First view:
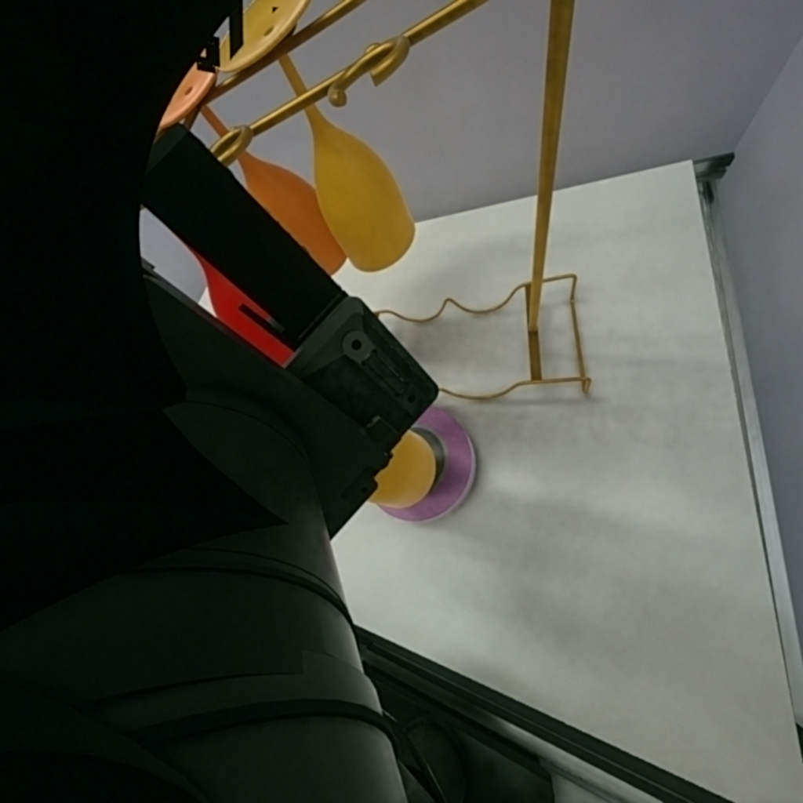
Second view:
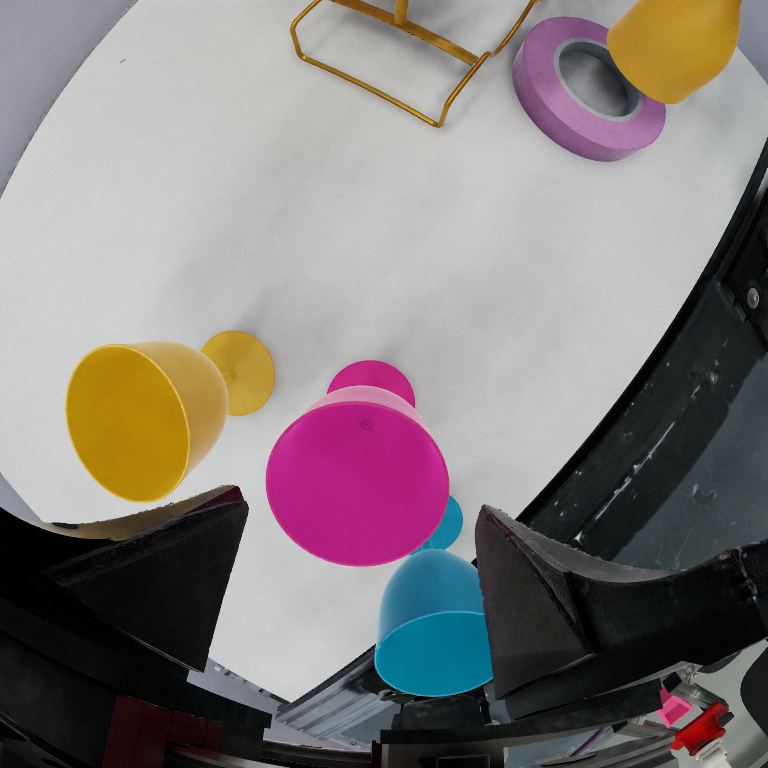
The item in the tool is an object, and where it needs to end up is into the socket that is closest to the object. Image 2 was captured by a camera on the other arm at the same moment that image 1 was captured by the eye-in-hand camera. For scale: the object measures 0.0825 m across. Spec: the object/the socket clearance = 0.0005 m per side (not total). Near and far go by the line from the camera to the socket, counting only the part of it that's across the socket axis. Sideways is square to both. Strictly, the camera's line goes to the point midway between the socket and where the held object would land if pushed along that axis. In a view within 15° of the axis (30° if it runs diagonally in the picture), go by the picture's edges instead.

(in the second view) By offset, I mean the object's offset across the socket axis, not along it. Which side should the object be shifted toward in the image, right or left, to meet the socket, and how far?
Left, 18 mm
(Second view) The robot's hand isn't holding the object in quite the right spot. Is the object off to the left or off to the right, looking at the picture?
It's off to the right.
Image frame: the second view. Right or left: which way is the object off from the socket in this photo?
It's off to the right.
